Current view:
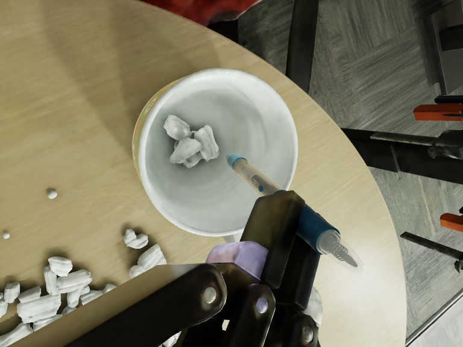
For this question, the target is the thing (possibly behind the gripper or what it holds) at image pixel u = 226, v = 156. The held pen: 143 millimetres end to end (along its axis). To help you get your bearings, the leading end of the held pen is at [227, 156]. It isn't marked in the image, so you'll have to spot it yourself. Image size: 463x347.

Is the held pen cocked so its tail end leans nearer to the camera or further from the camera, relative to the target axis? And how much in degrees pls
Nearer, 4°
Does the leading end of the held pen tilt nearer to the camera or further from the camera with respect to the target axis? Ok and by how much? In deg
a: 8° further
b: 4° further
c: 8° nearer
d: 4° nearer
b
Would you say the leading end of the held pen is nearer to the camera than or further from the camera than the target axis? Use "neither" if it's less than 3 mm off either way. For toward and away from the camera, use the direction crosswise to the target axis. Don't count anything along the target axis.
neither
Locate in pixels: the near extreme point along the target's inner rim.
[149, 126]
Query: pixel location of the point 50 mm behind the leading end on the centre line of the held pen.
[251, 177]
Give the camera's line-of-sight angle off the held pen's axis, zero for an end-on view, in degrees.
21°
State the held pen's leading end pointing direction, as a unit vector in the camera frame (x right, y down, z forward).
[-0.28, -0.28, 0.92]
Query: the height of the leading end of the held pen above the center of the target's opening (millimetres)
4.4 mm
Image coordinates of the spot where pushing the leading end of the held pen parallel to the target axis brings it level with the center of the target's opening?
[225, 156]
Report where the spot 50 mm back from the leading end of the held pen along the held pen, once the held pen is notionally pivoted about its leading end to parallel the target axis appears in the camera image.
[261, 169]
